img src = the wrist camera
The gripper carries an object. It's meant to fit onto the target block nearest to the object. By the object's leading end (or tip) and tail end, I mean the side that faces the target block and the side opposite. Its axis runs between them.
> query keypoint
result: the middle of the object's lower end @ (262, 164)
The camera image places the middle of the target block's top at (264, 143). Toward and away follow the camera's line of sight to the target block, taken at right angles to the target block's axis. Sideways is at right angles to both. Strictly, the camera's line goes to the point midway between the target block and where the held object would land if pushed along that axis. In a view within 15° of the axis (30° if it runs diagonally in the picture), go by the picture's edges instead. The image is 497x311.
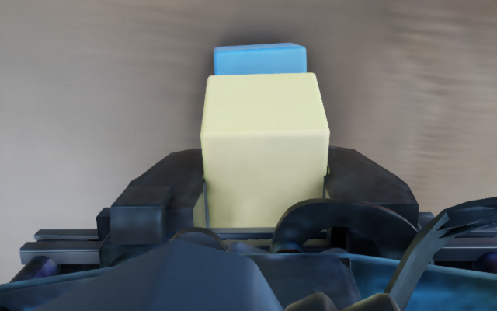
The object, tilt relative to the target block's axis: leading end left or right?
right

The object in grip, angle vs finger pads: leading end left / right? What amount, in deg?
left, 1°

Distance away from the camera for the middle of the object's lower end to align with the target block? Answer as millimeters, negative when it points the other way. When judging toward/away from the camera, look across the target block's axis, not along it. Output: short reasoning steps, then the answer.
Leading end at (262, 164), target block at (264, 143)
Gap along the axis ≈ 14.0 mm
Pushed straight on, it lands at (258, 152)
Its miss has a component of 6.9 px farther from the camera
Scale that way ≈ 2.93 px/mm
Offset = 6.9 / 2.93 = 2.4 mm
Answer: -2.4

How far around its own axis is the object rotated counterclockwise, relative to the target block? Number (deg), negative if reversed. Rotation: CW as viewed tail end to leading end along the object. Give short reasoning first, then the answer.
Across its leading end, its midline runs from (214, 165) to (310, 163)
Matched to the target block, that would run from (214, 166) to (310, 162)
So it's rolled about 1° clockwise
Answer: -1

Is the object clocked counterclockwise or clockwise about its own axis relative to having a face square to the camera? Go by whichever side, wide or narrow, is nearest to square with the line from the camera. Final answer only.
clockwise

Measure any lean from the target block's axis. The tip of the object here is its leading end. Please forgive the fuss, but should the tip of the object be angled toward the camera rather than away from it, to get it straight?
No

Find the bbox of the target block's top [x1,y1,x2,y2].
[212, 45, 311, 233]

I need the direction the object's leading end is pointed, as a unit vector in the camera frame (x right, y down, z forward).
[-0.01, -0.59, 0.81]

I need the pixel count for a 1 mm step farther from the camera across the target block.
2.9

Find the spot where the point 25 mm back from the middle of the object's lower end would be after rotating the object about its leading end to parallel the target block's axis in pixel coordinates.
(271, 191)
